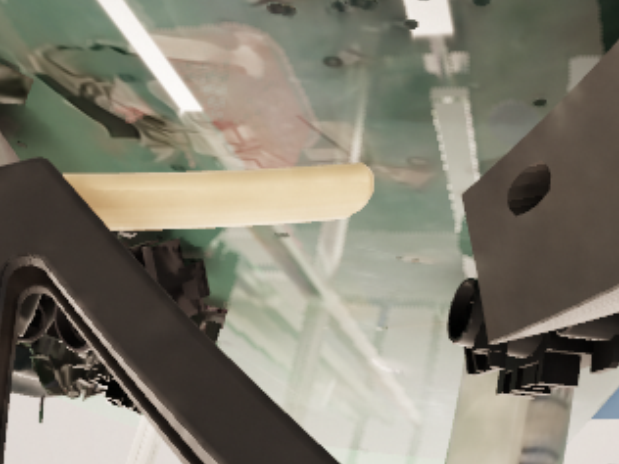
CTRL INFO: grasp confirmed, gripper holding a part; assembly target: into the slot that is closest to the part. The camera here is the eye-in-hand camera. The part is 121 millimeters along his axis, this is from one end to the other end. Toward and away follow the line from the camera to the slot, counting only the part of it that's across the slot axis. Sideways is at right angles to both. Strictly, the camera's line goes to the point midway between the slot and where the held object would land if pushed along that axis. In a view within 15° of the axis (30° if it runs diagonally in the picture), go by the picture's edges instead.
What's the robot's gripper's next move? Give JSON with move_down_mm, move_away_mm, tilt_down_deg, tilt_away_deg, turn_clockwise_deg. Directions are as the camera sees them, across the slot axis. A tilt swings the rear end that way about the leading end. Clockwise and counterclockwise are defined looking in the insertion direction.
{"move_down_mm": 3.4, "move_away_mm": 2.5, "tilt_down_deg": 1, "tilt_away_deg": 0, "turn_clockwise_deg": 0}

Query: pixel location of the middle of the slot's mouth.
(528, 189)

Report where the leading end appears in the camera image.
(362, 190)

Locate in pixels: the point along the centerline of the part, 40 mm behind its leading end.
(107, 203)

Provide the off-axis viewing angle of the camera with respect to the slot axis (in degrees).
57.9 degrees

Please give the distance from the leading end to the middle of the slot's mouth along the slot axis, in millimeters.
32.5 mm

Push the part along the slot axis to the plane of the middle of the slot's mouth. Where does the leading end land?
(533, 168)
